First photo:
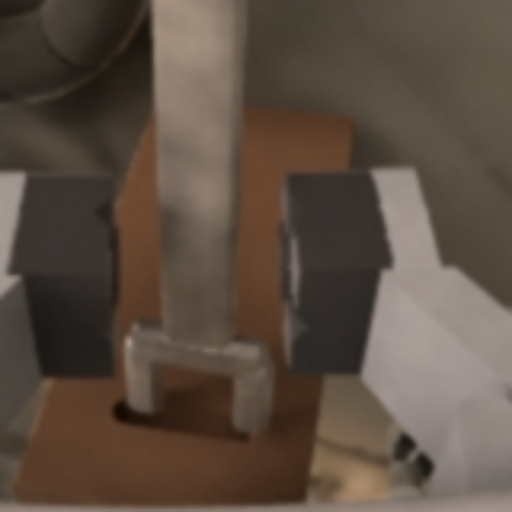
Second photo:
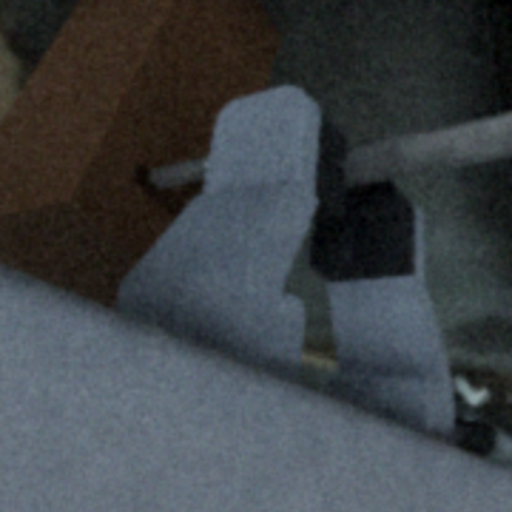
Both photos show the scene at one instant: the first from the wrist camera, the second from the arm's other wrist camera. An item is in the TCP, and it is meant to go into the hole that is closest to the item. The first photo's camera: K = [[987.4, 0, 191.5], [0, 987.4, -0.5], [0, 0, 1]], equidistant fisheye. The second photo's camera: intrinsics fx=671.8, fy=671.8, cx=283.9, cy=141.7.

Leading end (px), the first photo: [198, 417]
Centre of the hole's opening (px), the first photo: [184, 420]
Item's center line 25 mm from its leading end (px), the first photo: [198, 305]
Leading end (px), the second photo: [174, 201]
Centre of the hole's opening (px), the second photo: [165, 198]
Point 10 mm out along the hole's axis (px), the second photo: [201, 191]
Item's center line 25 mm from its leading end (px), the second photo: [271, 182]
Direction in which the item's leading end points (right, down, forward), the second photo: [-0.84, 0.20, 0.50]
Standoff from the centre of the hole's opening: 0.7 mm
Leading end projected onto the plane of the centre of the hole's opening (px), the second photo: [171, 202]
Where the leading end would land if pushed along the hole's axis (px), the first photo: [198, 420]

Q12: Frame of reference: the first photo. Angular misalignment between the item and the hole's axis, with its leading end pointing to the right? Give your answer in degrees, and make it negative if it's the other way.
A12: -0.7

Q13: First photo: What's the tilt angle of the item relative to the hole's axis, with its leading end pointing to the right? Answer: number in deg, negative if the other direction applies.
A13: -0.7

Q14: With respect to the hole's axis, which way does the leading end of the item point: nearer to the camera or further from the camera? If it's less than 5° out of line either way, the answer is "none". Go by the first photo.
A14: none

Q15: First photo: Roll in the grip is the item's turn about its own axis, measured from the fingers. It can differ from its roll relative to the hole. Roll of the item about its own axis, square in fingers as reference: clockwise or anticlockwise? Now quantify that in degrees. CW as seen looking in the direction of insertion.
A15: 14.5° clockwise

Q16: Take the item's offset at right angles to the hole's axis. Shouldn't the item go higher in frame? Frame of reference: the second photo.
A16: Yes

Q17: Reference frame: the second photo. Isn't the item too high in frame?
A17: No
